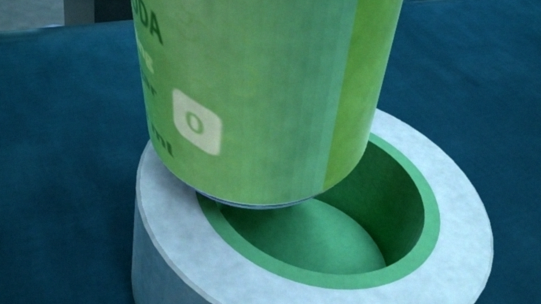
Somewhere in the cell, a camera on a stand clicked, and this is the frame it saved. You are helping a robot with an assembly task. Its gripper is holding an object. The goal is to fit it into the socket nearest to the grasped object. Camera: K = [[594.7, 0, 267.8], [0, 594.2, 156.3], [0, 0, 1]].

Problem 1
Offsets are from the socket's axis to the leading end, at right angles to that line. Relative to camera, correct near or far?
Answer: Near

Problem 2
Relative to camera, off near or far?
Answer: Far

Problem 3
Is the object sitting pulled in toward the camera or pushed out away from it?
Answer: Pushed out away from the camera, 5 mm.

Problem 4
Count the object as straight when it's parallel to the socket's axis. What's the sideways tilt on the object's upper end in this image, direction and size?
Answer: Left, 6°

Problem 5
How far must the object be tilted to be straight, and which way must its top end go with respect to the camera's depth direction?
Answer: 8 degrees, top end away from the camera

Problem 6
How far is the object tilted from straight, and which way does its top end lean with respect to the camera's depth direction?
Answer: 8 degrees, top end toward the camera

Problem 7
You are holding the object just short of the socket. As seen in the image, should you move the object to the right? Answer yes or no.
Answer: Yes

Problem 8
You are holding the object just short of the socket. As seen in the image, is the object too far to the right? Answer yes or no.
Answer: No
